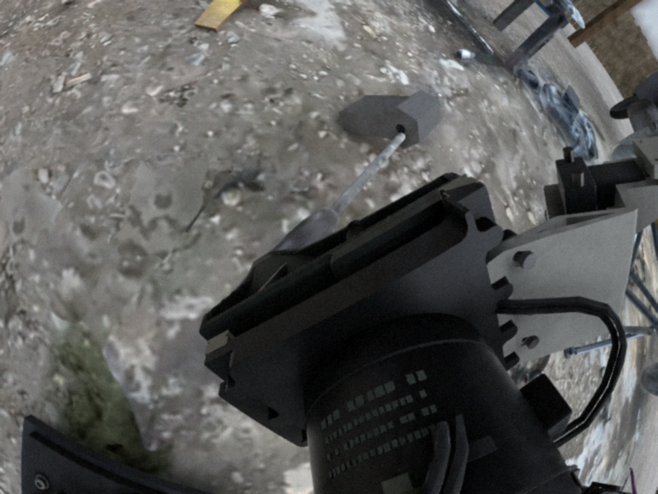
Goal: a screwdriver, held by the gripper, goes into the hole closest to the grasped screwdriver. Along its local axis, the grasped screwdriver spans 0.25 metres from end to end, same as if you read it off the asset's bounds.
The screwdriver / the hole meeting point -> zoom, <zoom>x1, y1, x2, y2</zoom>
<zoom>350, 70, 450, 170</zoom>
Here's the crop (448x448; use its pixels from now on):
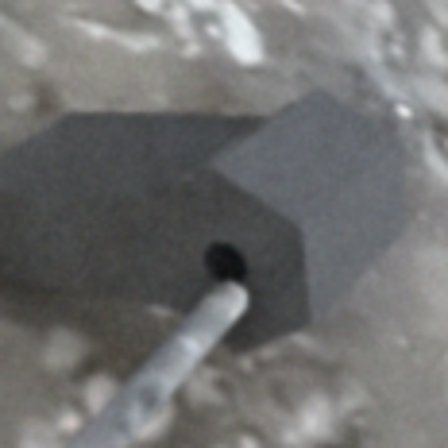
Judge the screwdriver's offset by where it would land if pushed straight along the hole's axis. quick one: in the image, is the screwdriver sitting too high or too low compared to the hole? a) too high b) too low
b
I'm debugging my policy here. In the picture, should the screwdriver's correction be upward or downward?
Upward
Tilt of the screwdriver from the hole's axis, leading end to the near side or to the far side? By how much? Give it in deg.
8° to the far side
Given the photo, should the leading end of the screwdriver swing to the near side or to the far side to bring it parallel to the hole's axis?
Near side
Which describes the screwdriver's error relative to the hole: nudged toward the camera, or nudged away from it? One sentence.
It's nudged away from the camera.
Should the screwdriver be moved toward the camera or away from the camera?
toward the camera
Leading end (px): (230, 297)
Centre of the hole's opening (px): (225, 263)
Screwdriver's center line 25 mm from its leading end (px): (187, 343)
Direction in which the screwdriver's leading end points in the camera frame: [0.54, -0.66, 0.53]
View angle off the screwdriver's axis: 33°
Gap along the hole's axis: 4 mm
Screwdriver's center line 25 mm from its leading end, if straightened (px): (175, 347)
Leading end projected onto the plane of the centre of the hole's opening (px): (239, 289)
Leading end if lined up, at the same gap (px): (216, 271)
